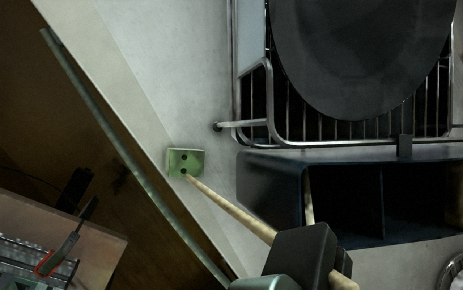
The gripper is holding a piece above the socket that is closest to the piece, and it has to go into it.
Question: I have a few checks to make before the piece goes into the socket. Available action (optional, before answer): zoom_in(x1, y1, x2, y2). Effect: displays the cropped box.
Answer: zoom_in(130, 120, 230, 220)
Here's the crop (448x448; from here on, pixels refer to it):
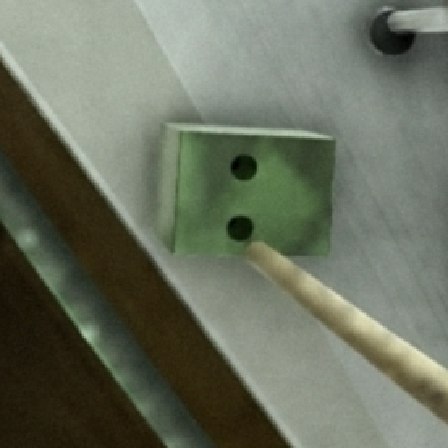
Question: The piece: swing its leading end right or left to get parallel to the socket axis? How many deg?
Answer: Right, 1 degree
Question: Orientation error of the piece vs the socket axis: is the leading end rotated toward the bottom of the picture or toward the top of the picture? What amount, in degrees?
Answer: 0 degrees
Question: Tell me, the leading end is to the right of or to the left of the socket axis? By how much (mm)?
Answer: Right, 0.9 mm
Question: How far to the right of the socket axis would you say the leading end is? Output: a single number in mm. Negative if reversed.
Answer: 0.9
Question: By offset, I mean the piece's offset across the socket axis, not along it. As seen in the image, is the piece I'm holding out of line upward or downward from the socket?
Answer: downward
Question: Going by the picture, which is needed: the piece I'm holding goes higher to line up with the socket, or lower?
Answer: higher
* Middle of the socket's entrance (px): [240, 228]
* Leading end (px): [256, 252]
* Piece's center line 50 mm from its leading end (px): [302, 286]
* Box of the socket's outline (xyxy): [227, 215, 253, 241]
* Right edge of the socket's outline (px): [253, 227]
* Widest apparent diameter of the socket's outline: 27 px
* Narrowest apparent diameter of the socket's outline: 26 px
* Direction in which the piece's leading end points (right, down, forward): [-0.34, -0.03, 0.94]
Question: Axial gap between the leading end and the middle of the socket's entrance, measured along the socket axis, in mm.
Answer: Hard to tell from nearly end-on: about 0 to 30 mm. A side view would help.
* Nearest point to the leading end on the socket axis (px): [252, 237]
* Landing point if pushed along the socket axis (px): [244, 243]
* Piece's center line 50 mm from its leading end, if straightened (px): [300, 287]
